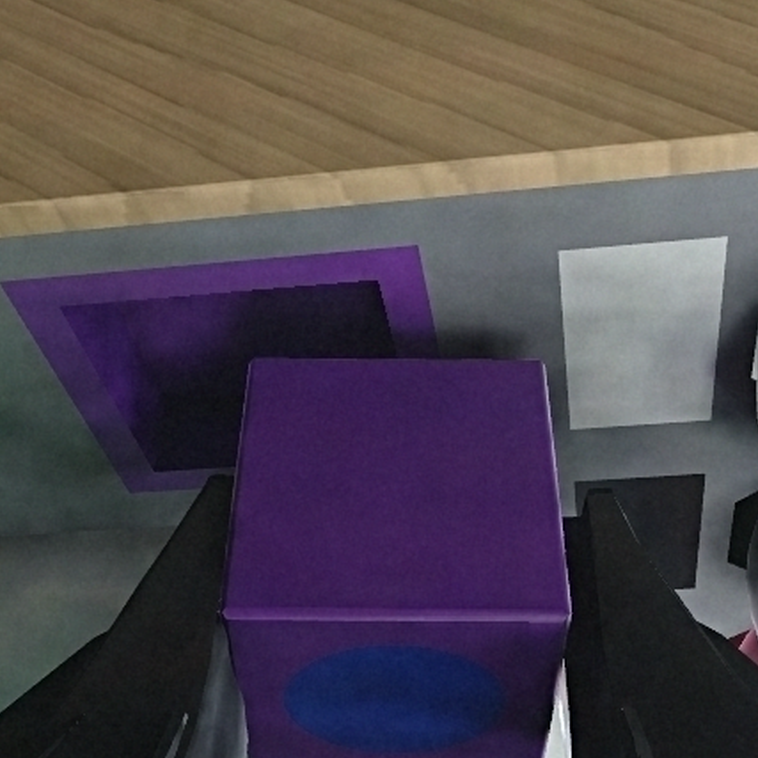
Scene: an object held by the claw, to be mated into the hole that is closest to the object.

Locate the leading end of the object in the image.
(396, 446)
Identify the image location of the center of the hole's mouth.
(254, 385)
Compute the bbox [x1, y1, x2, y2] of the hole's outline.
[58, 280, 421, 470]
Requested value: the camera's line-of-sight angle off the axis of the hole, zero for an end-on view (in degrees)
56
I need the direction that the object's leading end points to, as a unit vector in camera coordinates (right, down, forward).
[0.01, -0.69, 0.72]
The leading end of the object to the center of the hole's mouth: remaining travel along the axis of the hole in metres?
0.0060 m
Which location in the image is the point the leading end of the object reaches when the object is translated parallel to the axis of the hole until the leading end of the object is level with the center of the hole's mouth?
(397, 385)
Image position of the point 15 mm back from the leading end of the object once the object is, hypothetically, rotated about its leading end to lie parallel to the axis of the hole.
(394, 623)
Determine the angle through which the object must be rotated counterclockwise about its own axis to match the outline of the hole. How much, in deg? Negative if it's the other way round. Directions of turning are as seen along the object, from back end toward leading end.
7
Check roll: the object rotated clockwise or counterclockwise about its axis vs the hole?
Clockwise
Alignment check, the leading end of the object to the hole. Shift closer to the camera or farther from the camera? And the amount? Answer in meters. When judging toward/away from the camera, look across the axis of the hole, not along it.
0.0011 m farther
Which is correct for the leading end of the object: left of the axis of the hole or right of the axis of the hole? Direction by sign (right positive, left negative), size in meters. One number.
0.0119
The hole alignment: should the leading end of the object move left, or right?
Left
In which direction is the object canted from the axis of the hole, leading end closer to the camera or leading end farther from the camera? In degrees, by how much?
7 degrees farther
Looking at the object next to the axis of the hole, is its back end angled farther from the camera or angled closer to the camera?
Closer
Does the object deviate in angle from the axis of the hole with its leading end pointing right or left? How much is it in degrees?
0 degrees
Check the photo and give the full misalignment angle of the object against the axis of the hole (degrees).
7
